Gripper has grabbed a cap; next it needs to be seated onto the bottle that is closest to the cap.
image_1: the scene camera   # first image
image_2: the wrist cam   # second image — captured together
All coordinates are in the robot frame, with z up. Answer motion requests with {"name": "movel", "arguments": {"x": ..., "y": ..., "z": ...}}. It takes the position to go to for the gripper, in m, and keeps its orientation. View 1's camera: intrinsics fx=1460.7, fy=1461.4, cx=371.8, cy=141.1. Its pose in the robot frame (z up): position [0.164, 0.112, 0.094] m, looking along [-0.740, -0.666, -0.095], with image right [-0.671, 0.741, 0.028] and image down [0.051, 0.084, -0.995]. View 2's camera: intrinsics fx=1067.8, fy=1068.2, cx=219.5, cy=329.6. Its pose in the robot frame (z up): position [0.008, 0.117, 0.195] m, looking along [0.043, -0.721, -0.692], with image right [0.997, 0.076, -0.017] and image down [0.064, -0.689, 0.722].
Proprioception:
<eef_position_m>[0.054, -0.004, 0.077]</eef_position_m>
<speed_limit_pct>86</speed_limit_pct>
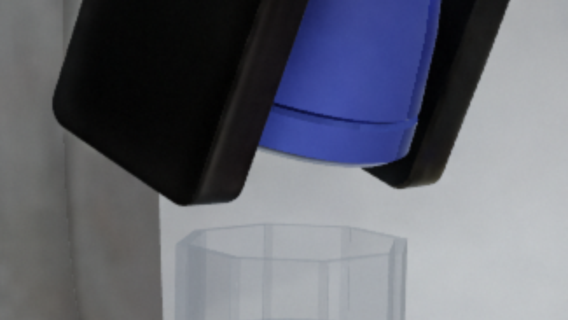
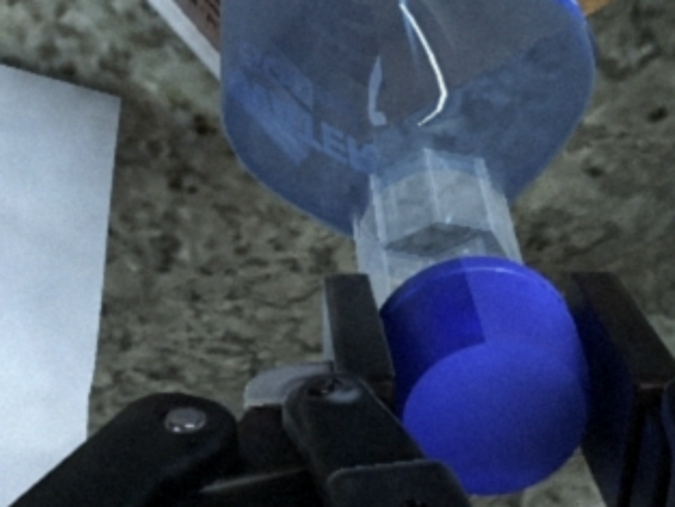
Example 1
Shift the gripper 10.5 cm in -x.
{"name": "movel", "arguments": {"x": -0.051, "y": -0.004, "z": 0.077}}
